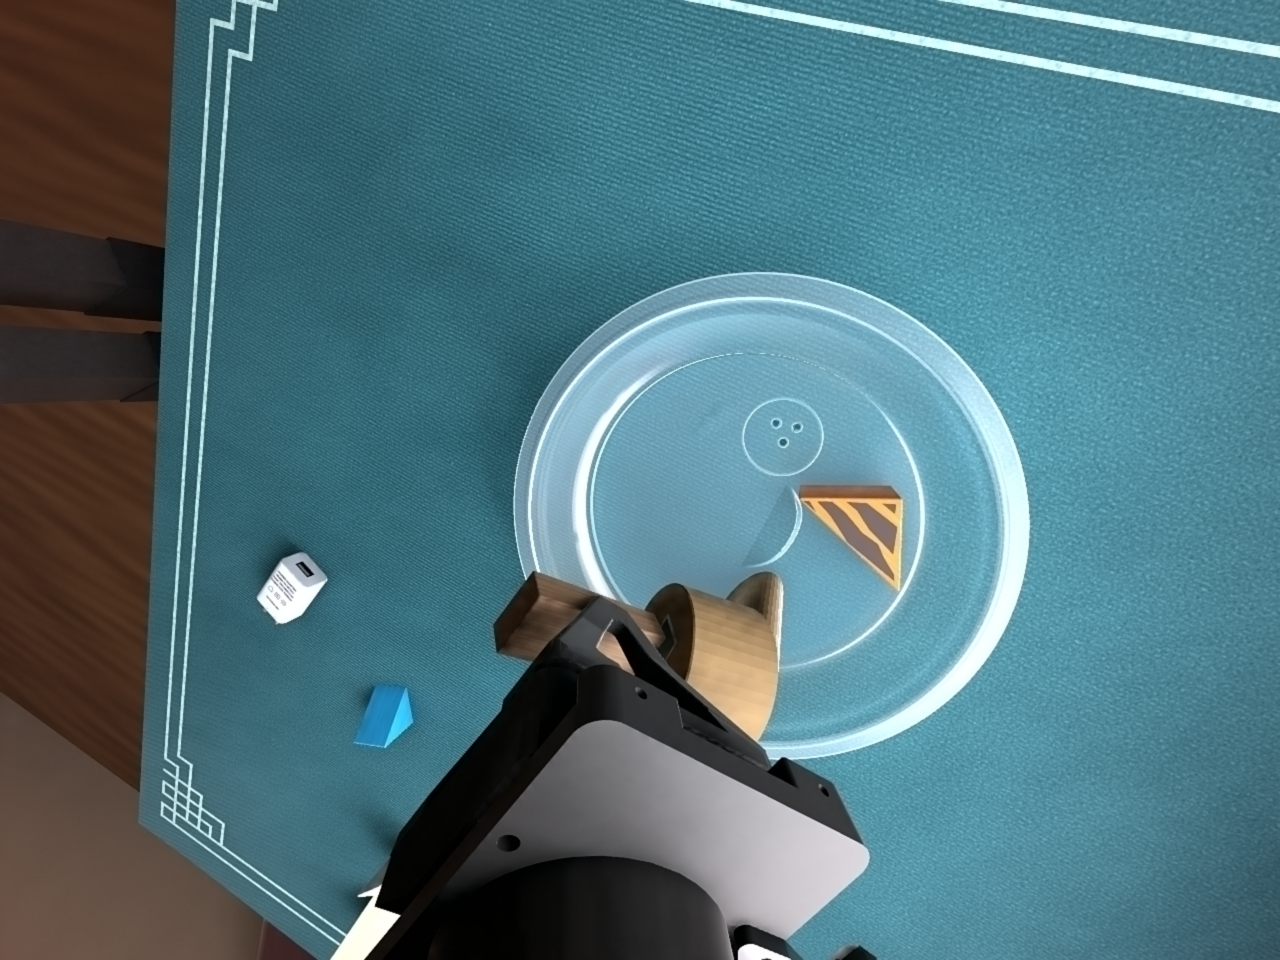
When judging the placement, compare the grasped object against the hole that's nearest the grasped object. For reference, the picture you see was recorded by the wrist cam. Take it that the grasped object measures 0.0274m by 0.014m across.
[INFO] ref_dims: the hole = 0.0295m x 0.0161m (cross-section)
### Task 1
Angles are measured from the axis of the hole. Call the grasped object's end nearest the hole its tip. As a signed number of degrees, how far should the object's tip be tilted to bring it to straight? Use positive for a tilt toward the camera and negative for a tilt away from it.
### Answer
+18°

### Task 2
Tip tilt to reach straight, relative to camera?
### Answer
18° toward the camera.

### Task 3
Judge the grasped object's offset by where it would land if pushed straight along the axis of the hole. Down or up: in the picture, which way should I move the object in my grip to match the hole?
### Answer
down

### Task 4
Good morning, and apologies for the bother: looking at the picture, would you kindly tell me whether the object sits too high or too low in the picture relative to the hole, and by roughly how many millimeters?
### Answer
Too high, by 2 mm

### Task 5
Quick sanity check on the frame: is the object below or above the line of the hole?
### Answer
Above
